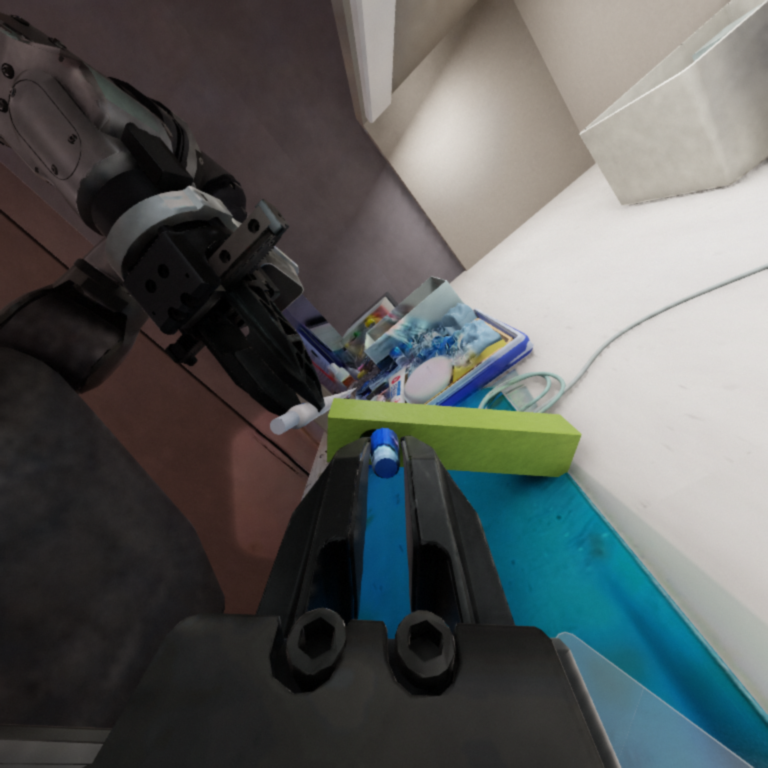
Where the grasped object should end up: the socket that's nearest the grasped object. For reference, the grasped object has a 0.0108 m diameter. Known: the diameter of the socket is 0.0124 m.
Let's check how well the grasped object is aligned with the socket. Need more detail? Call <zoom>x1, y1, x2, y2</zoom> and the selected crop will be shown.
<zoom>320, 390, 420, 490</zoom>
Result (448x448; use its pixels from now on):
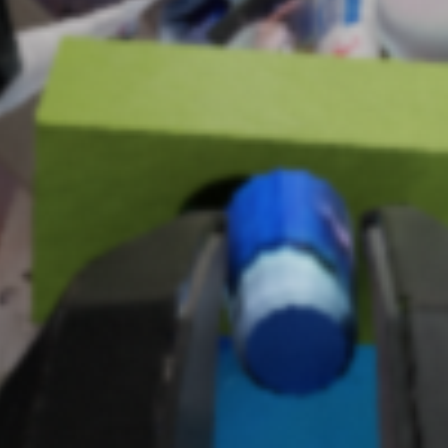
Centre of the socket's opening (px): [242, 236]
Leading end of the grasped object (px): [286, 225]
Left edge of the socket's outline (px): [171, 235]
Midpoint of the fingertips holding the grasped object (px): [297, 232]
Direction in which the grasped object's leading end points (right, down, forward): [-0.04, -0.29, 0.96]
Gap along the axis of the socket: 5 mm
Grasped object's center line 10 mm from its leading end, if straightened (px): [287, 295]
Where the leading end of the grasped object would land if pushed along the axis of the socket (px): [285, 192]
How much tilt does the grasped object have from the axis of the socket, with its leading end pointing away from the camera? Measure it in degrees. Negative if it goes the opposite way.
5
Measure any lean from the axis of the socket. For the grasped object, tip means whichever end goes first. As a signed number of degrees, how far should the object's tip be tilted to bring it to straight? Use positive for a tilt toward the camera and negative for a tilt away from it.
+5°
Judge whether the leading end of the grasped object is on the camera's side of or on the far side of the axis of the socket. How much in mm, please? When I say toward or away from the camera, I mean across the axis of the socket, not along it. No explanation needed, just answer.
5 mm to the camera's side
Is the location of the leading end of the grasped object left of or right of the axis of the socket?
Right
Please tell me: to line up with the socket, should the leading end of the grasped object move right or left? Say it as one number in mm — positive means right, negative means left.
-4
